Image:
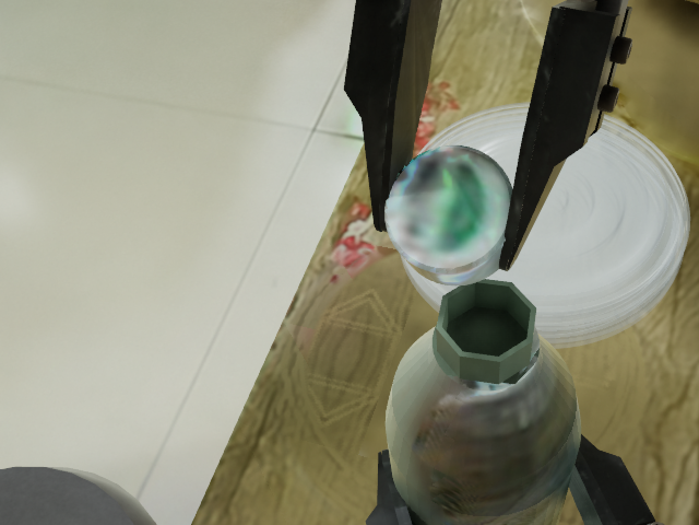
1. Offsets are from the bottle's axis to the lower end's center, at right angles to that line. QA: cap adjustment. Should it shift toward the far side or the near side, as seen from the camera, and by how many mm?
Near side, 14 mm
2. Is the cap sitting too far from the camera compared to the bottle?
Yes
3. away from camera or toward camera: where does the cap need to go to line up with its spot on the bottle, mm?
toward camera, 14 mm
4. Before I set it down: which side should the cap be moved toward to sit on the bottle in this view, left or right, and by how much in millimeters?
Right, 7 millimeters
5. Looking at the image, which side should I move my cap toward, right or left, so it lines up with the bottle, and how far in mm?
Right, 7 mm
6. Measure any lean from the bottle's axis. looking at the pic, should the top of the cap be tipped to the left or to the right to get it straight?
right
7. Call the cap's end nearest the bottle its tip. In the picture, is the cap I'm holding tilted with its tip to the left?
No
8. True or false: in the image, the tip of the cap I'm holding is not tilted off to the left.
True
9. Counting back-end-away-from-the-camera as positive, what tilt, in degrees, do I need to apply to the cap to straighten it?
22 degrees
